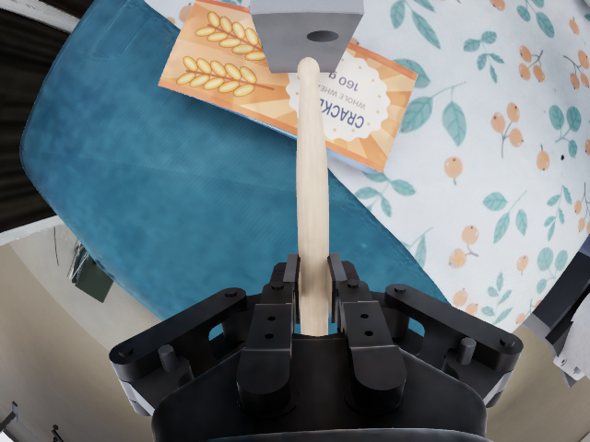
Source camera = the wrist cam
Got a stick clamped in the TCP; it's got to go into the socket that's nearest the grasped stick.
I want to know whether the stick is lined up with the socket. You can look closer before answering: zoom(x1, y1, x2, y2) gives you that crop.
zoom(260, 0, 380, 120)
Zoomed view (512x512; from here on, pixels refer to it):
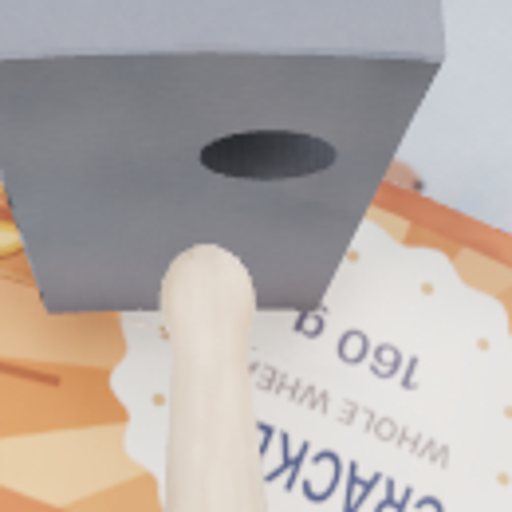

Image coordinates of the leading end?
(205, 247)

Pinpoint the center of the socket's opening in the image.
(268, 156)

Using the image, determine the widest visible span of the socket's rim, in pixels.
138 px

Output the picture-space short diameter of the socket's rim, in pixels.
49 px

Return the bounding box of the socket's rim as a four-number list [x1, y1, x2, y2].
[199, 130, 337, 179]

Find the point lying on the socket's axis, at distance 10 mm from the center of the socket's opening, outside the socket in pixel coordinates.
(271, 230)

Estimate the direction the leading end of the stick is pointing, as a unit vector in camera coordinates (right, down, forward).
[-0.03, -0.98, -0.20]

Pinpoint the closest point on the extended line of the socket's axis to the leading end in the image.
(271, 246)

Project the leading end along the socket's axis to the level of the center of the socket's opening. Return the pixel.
(202, 156)

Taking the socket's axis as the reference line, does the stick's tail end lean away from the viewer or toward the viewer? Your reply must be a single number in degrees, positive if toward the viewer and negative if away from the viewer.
2

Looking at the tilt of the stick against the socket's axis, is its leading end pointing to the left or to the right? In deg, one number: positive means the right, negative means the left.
-1
